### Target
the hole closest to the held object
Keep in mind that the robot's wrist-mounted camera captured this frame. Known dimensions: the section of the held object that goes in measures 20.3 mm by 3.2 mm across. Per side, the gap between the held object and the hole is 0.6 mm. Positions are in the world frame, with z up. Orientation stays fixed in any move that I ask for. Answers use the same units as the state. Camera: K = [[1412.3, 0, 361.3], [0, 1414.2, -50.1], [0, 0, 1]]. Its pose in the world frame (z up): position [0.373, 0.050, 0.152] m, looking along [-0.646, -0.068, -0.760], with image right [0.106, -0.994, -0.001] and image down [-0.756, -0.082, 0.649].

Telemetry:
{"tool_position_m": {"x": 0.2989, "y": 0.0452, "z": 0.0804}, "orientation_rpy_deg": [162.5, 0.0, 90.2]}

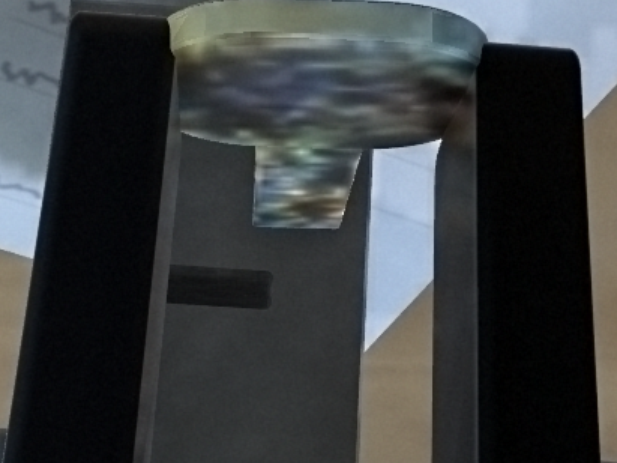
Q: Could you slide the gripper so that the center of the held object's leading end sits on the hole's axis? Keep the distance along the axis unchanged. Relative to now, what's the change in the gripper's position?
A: {"x": -0.0013, "y": 0.0119, "z": 0.0026}

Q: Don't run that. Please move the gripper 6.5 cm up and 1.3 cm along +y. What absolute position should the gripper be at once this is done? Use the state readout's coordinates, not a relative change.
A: {"x": 0.2989, "y": 0.0582, "z": 0.1454}
